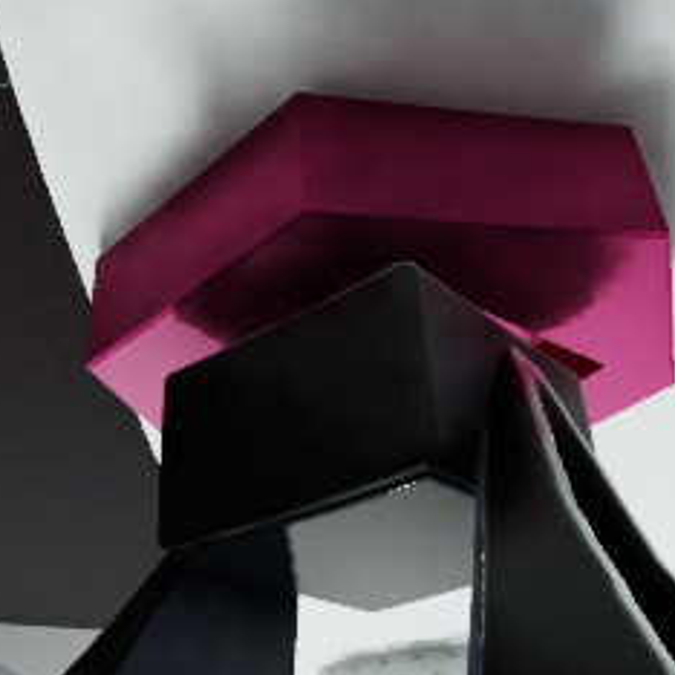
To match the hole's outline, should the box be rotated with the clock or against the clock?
against
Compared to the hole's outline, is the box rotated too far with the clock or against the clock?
with
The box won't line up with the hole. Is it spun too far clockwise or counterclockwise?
It's spun 8° too far clockwise.
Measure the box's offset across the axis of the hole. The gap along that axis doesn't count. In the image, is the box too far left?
Yes
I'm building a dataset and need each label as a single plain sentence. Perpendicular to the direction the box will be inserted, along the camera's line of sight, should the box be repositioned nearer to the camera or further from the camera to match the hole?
It should be repositioned further from the camera.
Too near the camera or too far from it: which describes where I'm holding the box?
Too near the camera.
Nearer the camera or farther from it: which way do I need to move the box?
Farther from it.
